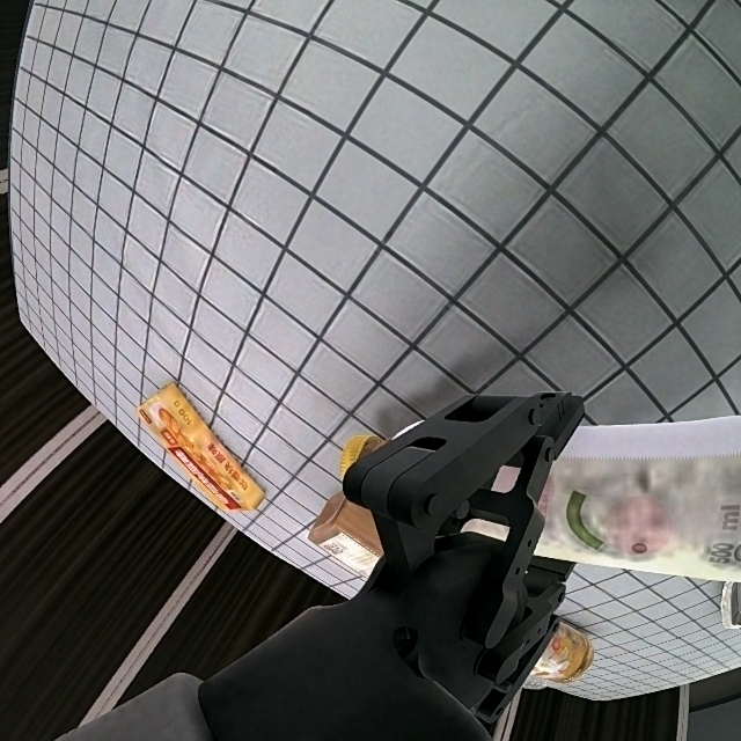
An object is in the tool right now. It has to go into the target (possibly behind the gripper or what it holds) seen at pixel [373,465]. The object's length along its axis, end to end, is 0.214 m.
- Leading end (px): [374, 468]
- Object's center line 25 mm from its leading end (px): [406, 473]
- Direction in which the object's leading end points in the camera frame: [-0.71, 0.06, 0.70]
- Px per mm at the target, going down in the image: 1.6
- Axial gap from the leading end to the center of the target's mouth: 6.7 mm
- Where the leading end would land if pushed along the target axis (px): [365, 468]
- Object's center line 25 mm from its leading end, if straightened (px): [413, 470]
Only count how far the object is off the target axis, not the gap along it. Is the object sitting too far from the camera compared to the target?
No
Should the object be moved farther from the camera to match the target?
Yes
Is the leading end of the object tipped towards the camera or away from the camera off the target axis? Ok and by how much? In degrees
17 deg away
